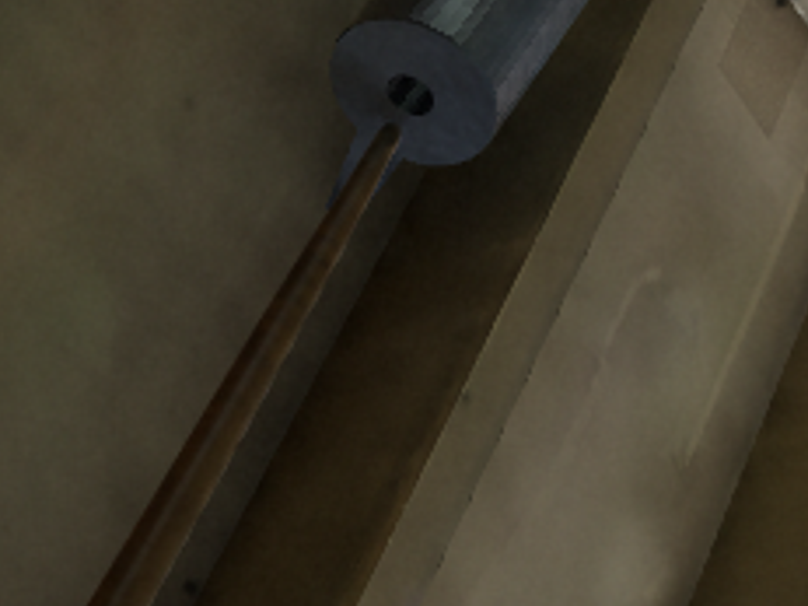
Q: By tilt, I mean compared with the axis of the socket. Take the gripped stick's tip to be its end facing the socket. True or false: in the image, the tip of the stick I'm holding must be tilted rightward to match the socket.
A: True
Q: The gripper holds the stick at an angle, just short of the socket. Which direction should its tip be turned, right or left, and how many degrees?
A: Right, 5 degrees
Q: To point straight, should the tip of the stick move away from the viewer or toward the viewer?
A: toward
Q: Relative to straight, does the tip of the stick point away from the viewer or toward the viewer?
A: away
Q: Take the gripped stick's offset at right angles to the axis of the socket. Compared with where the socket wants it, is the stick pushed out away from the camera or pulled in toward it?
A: Pushed out
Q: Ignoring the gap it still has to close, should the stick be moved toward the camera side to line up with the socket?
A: Yes
